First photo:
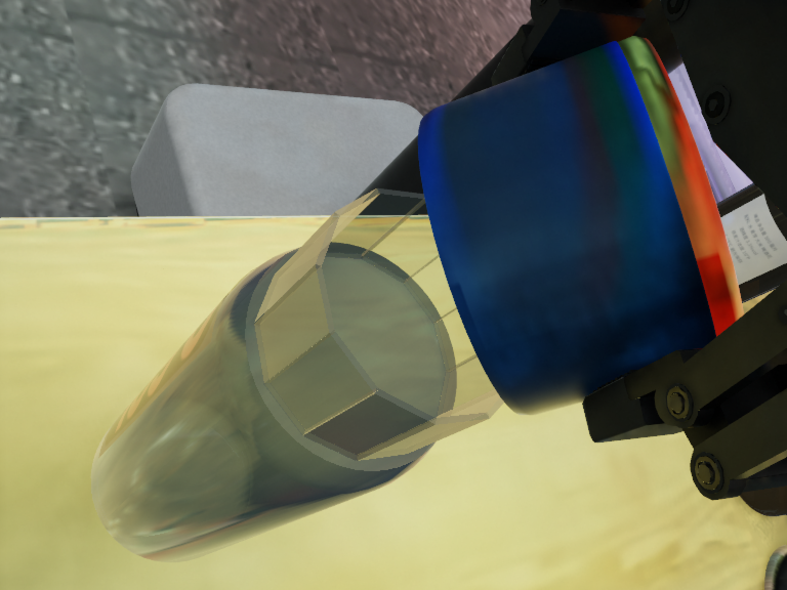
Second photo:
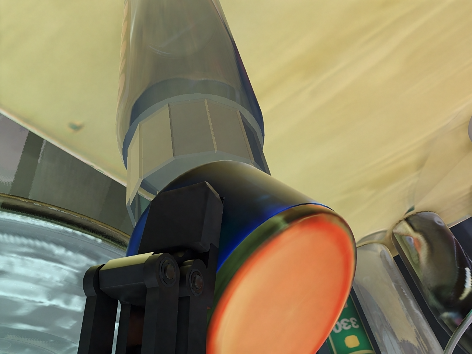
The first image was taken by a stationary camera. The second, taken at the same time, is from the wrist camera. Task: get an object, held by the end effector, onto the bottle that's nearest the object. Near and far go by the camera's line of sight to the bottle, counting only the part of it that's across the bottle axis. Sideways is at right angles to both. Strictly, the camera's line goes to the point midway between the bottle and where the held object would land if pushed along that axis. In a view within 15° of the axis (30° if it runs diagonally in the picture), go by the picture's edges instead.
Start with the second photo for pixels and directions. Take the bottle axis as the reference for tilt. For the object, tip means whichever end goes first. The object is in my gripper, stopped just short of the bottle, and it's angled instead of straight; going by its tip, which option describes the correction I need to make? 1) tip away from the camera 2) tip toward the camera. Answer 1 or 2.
2
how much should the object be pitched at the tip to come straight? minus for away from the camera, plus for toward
+15°
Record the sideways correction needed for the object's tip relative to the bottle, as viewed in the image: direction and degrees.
Right, 30°
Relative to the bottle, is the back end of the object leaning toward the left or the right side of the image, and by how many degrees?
Toward the right side, 30 degrees
